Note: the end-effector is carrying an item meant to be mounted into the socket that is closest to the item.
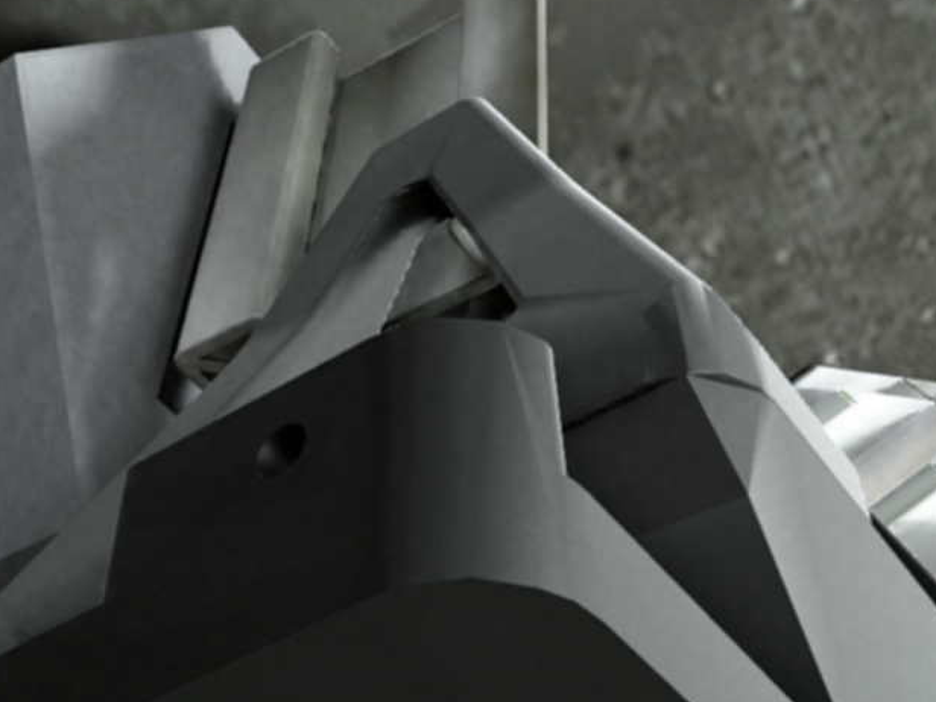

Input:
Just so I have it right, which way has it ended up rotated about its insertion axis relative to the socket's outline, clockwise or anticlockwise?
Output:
Anticlockwise
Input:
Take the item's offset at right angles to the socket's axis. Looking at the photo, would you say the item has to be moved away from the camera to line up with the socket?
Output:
Yes
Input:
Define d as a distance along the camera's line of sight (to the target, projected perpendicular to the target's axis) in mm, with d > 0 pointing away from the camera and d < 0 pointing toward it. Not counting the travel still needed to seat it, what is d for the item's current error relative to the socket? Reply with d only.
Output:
-4
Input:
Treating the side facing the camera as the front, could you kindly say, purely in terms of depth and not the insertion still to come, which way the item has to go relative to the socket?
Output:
Toward the back
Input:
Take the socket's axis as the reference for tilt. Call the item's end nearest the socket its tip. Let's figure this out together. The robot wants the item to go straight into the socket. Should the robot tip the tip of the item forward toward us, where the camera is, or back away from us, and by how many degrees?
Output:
Forward toward us, 2 degrees.
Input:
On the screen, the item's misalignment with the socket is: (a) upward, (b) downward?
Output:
(a) upward
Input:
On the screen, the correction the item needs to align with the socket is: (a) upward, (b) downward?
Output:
(b) downward
